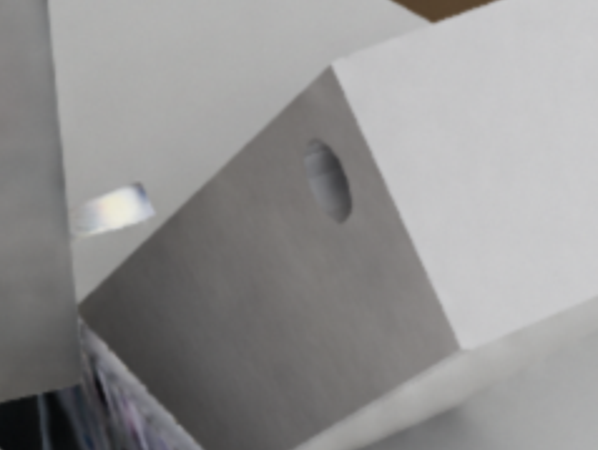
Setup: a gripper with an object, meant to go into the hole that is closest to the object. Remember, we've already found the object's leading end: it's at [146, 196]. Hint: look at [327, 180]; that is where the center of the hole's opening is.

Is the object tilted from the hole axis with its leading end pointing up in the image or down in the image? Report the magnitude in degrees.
0.2° up
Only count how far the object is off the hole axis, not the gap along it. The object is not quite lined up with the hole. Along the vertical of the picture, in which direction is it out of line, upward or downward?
Upward
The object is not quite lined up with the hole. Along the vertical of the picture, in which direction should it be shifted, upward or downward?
Downward
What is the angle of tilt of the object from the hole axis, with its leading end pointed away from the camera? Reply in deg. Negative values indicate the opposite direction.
-18.7
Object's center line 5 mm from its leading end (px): [78, 222]
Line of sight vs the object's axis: 87.7°
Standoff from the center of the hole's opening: 12.9 mm
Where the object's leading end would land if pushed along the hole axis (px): [305, 136]
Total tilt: 18.7°
